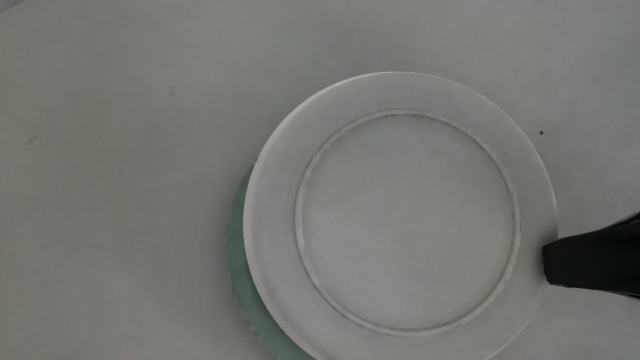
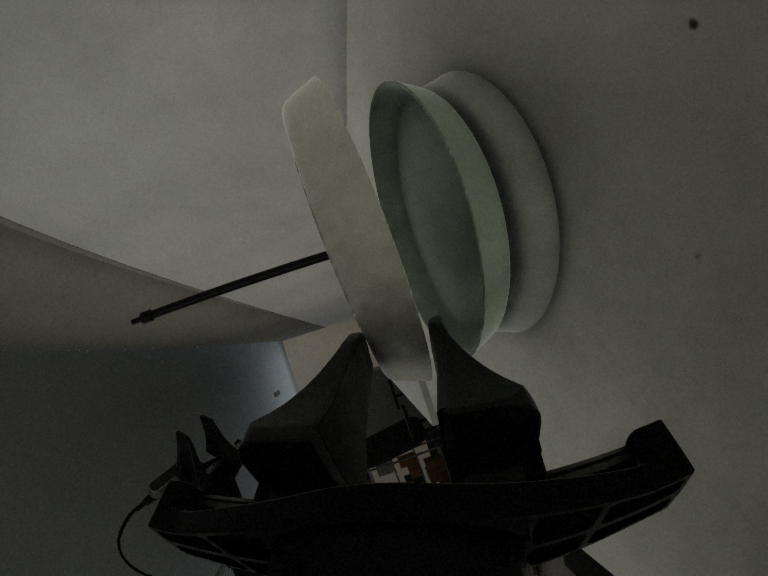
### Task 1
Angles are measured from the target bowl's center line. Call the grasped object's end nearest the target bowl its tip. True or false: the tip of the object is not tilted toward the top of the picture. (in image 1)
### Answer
False
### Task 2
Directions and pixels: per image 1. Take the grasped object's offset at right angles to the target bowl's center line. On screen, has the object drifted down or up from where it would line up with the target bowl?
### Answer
Up
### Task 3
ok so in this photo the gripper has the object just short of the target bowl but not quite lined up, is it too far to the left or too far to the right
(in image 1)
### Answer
too far to the right
